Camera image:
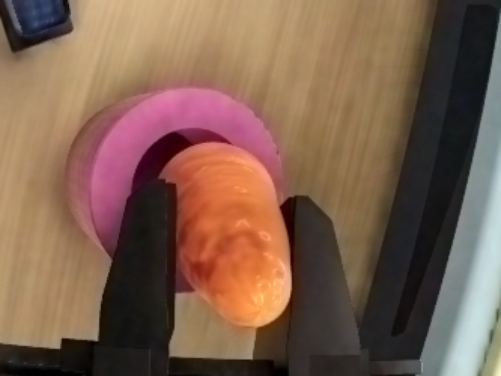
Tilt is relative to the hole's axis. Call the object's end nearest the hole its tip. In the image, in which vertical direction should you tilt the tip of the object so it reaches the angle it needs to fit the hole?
Down
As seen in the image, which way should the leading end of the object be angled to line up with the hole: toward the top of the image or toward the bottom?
bottom
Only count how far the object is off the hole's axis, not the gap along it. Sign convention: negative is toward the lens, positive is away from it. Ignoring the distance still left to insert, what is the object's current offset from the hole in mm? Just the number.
3.0
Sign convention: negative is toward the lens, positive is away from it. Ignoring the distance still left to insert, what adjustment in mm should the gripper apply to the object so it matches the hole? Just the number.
-3.0
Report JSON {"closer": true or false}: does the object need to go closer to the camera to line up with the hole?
{"closer": true}
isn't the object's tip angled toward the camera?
no
